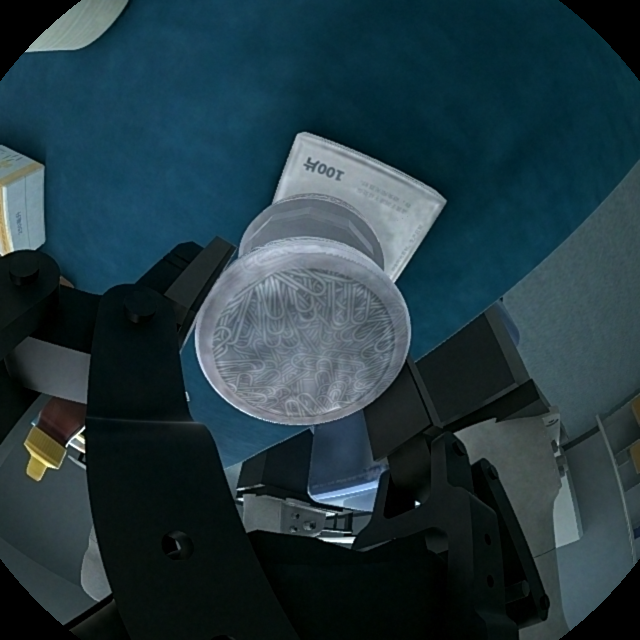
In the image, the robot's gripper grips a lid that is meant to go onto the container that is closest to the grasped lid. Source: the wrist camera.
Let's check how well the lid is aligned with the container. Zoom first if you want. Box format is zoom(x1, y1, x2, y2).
zoom(150, 160, 450, 460)
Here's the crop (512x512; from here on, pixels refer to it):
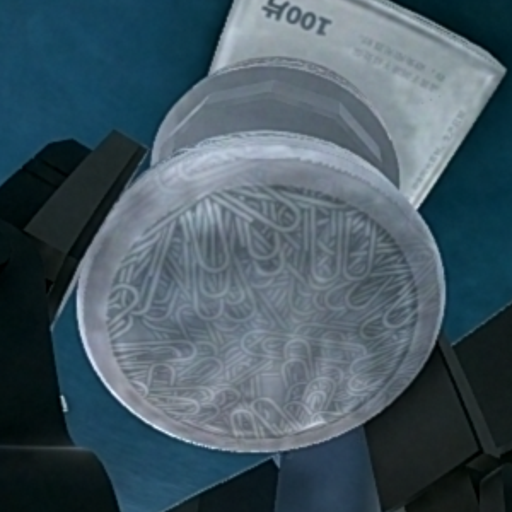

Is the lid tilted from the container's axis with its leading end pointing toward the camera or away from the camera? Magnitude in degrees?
away, 13.5°

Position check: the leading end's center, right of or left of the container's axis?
right

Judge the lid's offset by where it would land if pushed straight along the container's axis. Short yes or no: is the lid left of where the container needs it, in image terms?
No

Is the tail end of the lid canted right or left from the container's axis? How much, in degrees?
right, 9.0°

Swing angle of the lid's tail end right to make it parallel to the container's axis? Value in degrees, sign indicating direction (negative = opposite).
-9.0
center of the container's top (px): (267, 207)
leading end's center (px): (261, 303)
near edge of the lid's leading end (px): (293, 132)
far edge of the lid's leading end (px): (241, 420)
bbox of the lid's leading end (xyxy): [90, 131, 427, 420]
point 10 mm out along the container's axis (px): (261, 232)
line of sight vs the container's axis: 34.3°
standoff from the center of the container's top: 31.0 mm
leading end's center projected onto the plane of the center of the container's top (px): (280, 208)
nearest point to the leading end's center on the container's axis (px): (245, 302)
